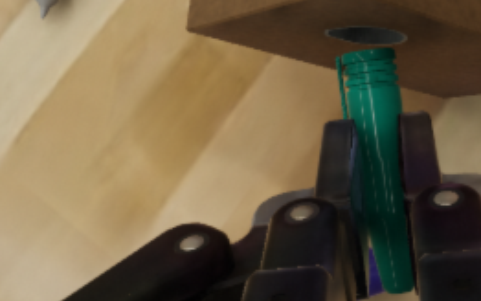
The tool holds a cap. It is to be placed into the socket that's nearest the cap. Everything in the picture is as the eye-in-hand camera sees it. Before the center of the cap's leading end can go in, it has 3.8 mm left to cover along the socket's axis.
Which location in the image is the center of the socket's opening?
[365, 35]

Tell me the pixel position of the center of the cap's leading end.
[364, 51]

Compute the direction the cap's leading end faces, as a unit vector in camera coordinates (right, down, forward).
[-0.14, -0.98, 0.14]

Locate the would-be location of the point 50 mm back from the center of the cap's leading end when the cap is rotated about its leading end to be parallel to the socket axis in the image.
[347, 287]

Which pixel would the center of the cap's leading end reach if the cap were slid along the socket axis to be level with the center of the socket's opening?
[365, 35]

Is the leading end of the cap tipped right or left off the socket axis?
left

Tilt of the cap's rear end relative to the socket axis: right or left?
right

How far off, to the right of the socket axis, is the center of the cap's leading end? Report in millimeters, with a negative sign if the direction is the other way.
0.0

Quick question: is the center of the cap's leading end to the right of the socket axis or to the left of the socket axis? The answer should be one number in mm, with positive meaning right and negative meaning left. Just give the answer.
0.0

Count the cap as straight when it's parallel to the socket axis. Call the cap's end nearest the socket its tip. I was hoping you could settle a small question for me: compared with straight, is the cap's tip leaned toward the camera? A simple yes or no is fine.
Yes

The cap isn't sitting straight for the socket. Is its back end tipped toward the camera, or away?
Away

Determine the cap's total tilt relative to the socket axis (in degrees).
15 degrees
